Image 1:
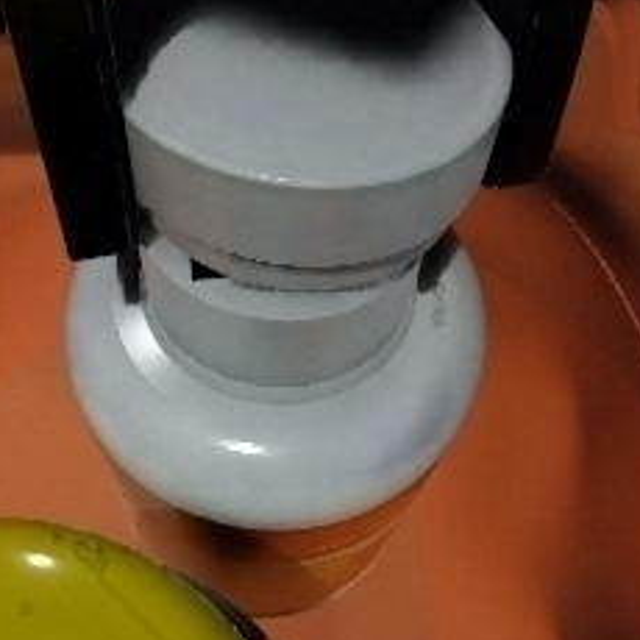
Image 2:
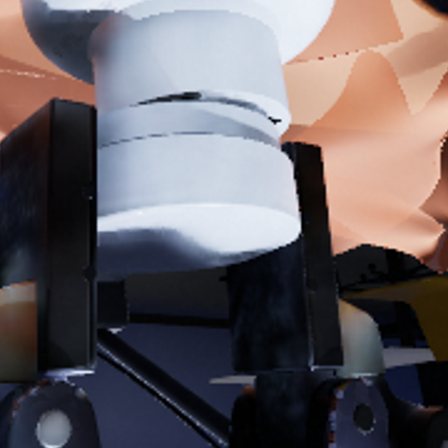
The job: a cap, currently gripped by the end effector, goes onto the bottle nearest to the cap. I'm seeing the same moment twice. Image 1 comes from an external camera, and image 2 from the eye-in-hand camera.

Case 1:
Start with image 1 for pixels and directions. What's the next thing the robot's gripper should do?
Shift the cap 1.3 mm to the left and 4.5 mm toward the viewer. Then push it straight on.
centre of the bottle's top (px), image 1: (282, 187)
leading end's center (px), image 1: (296, 146)
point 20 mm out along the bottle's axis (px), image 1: (285, 37)
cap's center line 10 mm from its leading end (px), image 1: (301, 75)
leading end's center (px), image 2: (169, 147)
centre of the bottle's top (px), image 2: (194, 132)
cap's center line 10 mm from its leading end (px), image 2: (174, 205)
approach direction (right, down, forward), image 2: [-0.10, -0.91, 0.41]
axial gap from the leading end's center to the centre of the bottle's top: 1.7 mm
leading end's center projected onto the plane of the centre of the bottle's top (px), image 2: (168, 138)
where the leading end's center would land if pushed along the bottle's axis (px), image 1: (296, 156)
